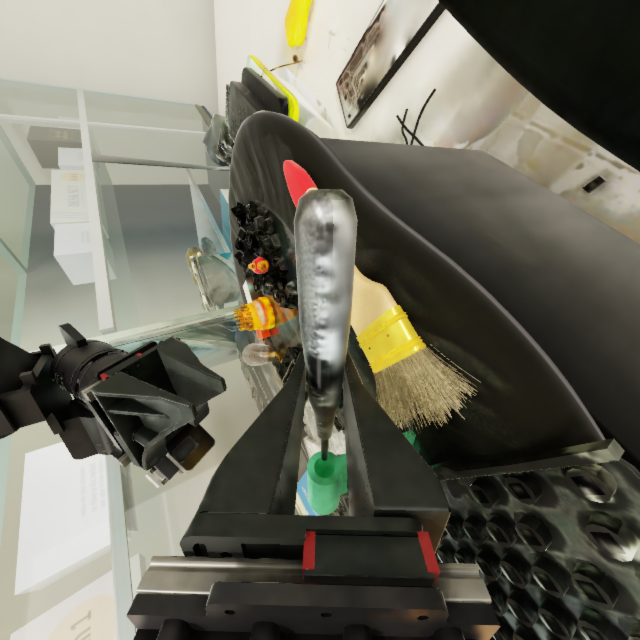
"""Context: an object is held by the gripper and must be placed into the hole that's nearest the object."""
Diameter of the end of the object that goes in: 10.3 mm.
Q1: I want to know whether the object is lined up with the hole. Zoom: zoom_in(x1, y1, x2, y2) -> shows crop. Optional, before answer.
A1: zoom_in(280, 400, 380, 500)
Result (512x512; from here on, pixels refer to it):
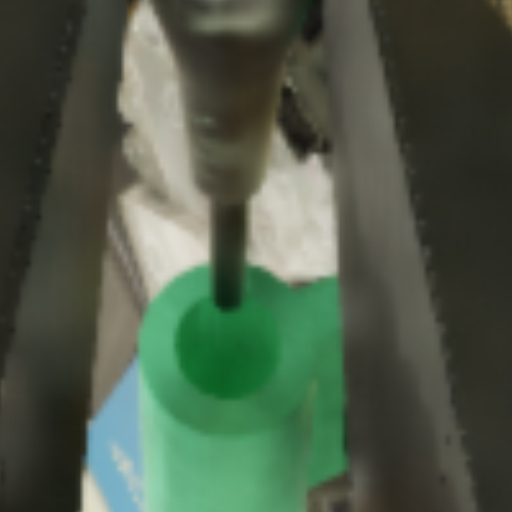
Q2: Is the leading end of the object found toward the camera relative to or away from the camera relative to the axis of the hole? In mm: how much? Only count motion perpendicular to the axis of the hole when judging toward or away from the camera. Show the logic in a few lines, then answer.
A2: Leading end at (228, 294), hole at (227, 343)
Gap along the axis ≈ 2.9 mm
Pushed straight in, it lands at (228, 308)
Its miss has a component of 35.7 px away from the camera
Scale that way ≈ 7.89 px/mm
Offset = 35.7 / 7.89 = 4.5 mm
=> 4.5 mm away
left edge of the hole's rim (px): (173, 341)
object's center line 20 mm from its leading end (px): (229, 186)
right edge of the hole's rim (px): (282, 345)
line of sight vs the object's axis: 34°
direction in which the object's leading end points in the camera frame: [0.01, 0.89, 0.46]
